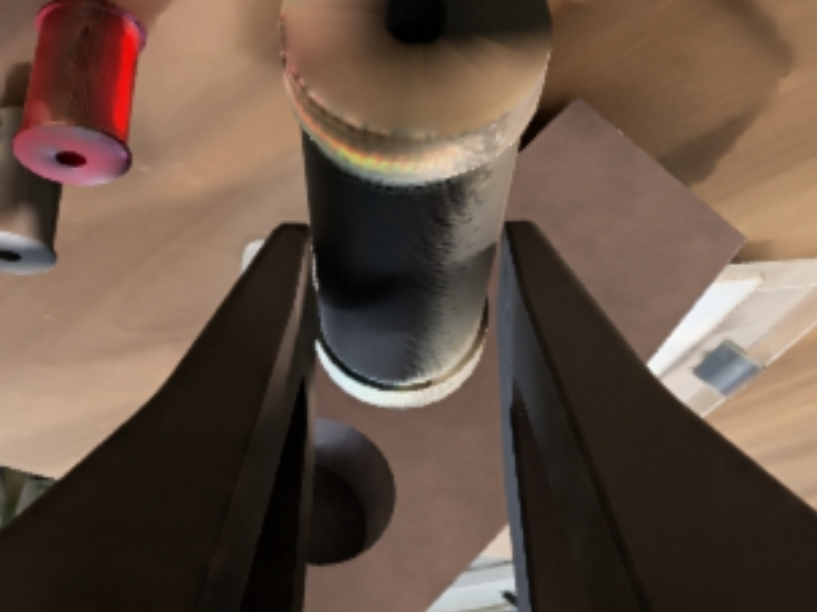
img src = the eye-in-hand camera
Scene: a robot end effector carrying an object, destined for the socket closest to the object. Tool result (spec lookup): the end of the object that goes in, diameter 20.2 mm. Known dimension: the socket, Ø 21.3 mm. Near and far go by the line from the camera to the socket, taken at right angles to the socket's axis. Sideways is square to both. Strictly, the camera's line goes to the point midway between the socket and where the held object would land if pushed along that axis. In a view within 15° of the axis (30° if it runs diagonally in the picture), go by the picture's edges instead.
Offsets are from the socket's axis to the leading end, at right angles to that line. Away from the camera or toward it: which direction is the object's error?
Away from the camera.
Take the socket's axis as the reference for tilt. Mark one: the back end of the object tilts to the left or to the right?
left
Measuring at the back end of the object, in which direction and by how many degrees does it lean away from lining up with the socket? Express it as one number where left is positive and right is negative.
+9°
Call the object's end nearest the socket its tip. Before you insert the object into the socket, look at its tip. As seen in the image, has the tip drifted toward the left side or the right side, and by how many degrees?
The right side, 9 degrees
